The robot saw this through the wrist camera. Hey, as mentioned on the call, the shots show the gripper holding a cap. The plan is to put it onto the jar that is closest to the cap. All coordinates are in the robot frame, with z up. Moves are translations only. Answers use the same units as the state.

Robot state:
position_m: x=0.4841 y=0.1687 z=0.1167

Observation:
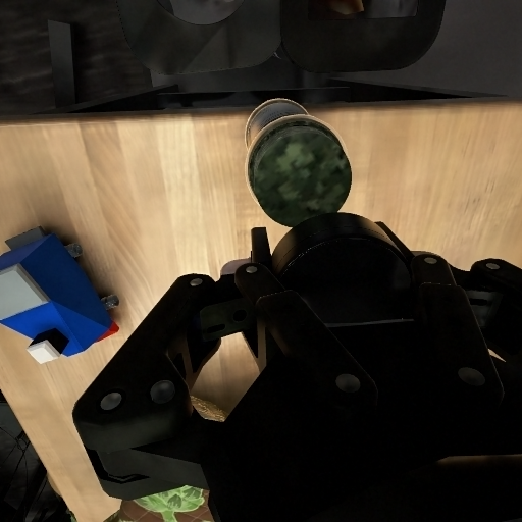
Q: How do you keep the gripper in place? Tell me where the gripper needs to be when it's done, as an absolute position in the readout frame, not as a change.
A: x=0.4841 y=0.1687 z=0.1167
